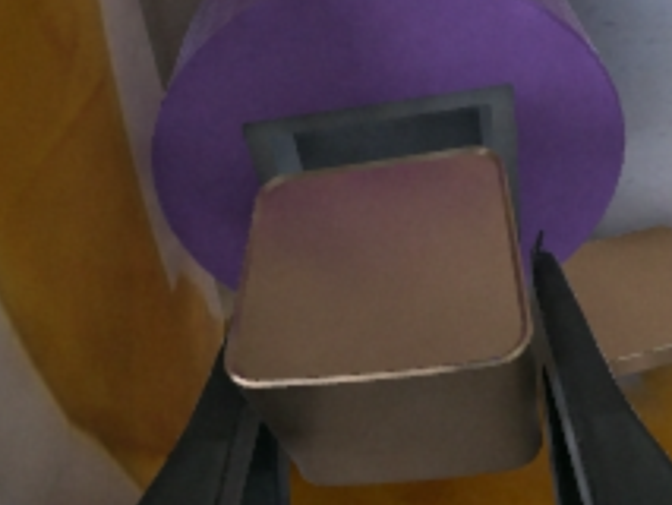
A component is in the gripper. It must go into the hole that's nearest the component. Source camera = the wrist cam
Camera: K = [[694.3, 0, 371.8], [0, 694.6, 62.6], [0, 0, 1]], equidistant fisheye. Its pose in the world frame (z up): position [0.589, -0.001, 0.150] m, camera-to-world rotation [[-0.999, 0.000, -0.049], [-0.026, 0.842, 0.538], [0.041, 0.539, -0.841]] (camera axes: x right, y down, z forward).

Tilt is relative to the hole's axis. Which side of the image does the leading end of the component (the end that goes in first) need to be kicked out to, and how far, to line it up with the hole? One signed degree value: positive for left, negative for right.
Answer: 4°
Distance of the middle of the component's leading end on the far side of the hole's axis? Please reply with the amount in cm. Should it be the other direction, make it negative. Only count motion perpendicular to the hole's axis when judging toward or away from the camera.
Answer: -0.4
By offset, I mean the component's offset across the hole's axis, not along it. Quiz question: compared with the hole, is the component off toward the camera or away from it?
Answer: Toward it
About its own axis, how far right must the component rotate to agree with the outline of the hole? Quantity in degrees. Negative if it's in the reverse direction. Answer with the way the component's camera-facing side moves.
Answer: 3
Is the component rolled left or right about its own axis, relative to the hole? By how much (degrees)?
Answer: Left, 3°
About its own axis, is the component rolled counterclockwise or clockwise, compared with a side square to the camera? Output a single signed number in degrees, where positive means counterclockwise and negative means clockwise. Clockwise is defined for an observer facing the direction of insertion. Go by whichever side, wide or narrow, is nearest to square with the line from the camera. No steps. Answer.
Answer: 11
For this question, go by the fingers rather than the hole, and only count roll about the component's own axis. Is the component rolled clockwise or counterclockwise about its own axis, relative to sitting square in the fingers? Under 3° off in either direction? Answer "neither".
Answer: Counterclockwise
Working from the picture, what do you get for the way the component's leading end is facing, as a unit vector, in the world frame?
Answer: [-0.06, -0.02, -1.00]
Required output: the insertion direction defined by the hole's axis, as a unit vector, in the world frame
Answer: [0.00, 0.00, -1.00]
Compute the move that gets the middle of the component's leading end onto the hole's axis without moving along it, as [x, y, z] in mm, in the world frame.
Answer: [-0.2, 4.0, 0.0]
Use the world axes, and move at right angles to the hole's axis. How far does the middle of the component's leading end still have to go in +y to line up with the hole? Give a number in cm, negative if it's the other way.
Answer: 0.4
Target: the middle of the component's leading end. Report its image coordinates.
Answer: (397, 229)
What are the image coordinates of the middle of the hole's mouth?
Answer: (392, 192)
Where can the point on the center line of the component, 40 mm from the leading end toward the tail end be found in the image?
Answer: (397, 403)
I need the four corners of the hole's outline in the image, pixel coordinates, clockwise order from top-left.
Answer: (266, 136), (492, 102), (500, 237), (308, 264)
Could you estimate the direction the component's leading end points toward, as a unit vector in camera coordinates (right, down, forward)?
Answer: [0.02, -0.56, 0.83]
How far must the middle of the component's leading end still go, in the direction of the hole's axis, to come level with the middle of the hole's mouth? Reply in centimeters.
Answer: 1.5 cm
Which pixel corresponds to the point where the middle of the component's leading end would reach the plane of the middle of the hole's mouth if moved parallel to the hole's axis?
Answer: (392, 178)
